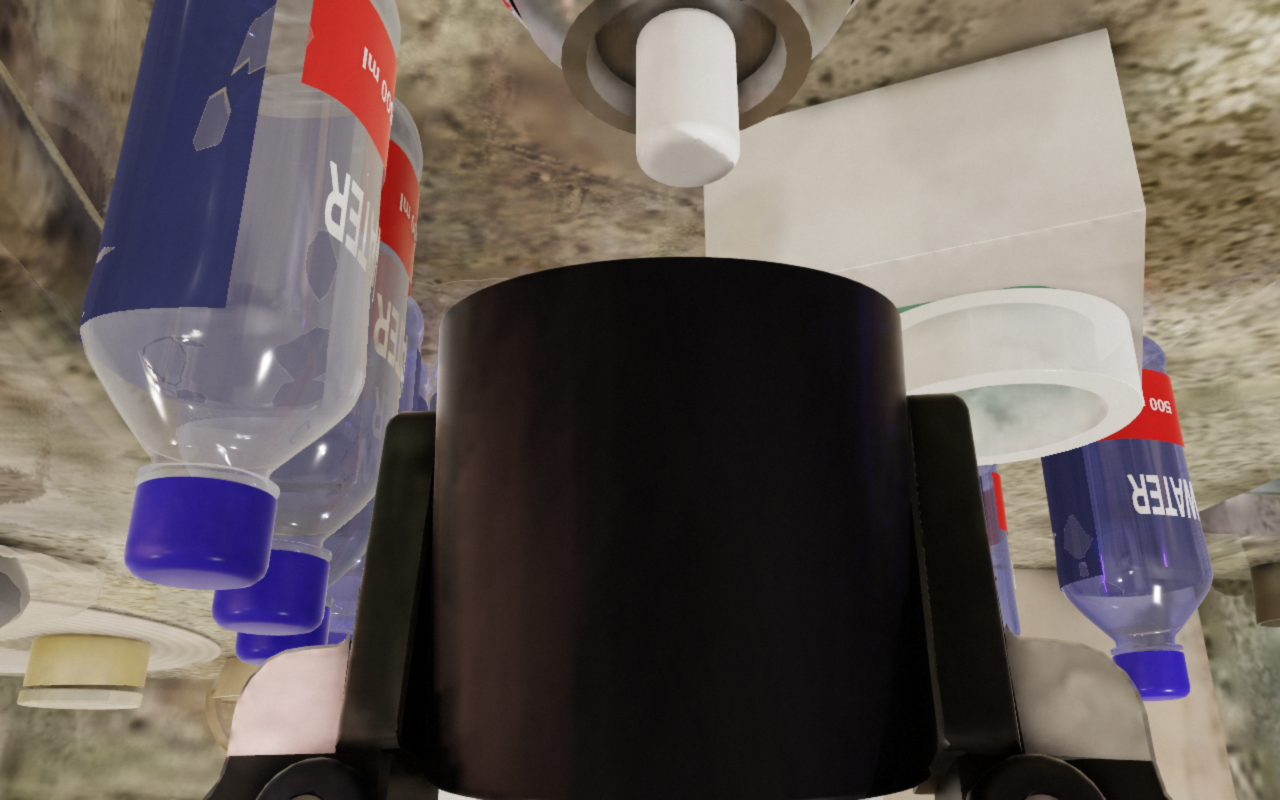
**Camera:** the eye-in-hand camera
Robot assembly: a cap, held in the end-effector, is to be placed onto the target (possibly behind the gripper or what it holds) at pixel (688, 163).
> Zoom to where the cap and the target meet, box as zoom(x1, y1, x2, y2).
zoom(190, 0, 960, 770)
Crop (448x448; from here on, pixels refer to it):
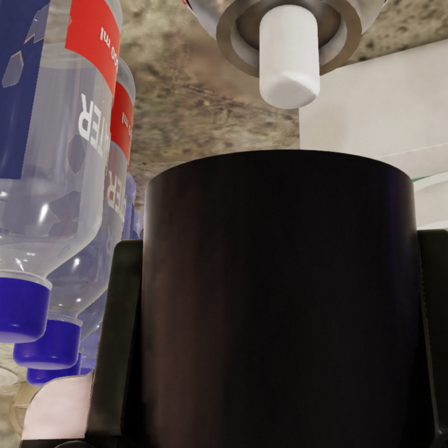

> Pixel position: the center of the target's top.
[289, 94]

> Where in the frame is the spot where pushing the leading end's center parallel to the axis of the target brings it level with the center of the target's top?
[277, 112]

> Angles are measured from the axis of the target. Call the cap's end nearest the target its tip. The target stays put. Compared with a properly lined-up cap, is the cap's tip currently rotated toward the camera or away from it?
The tip is rotated 9° toward the camera.

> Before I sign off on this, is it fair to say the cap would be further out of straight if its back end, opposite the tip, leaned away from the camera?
Yes

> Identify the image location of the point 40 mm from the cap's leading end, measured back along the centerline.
[282, 408]

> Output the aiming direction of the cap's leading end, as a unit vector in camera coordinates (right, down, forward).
[-0.01, -0.97, 0.23]

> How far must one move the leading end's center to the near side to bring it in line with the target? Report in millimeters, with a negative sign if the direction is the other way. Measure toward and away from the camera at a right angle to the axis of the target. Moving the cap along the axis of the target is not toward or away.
+6

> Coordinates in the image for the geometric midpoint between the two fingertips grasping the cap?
[282, 242]

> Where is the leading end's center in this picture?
[278, 195]

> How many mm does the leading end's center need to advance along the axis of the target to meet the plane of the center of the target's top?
19 mm

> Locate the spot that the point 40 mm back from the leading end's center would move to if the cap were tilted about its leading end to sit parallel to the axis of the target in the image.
[281, 407]

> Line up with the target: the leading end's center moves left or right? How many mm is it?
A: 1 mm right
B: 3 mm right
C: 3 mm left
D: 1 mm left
B
